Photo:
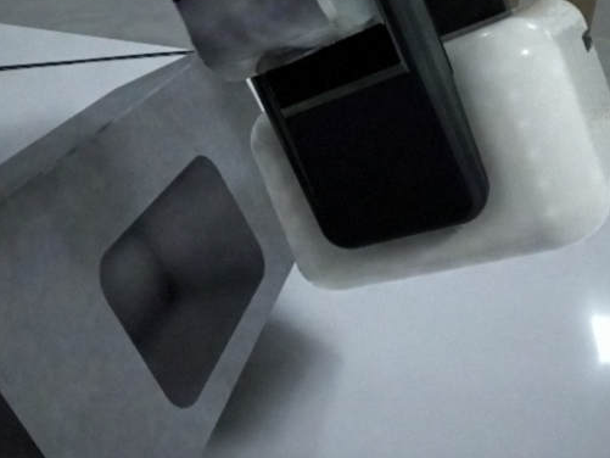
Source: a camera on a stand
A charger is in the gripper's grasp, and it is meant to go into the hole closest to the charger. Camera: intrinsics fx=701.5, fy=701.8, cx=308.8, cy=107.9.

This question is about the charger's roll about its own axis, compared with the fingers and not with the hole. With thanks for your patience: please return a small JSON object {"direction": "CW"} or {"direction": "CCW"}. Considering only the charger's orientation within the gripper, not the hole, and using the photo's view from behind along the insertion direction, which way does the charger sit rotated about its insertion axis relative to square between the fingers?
{"direction": "CW"}
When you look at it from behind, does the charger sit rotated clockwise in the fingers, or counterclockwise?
clockwise
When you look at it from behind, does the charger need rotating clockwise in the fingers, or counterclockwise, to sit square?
counterclockwise
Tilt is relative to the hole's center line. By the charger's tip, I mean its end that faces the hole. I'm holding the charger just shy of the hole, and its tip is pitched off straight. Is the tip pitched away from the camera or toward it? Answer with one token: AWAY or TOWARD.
AWAY
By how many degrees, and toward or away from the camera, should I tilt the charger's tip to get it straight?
7 degrees, toward the camera.
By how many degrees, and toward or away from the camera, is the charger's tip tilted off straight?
7 degrees, away from the camera.
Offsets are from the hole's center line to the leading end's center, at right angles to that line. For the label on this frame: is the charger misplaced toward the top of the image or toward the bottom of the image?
Top
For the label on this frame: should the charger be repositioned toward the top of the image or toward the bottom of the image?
Bottom
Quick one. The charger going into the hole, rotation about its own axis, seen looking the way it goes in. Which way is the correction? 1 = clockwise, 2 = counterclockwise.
2
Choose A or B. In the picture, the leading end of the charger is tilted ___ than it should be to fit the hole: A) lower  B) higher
B
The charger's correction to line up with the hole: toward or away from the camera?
Away
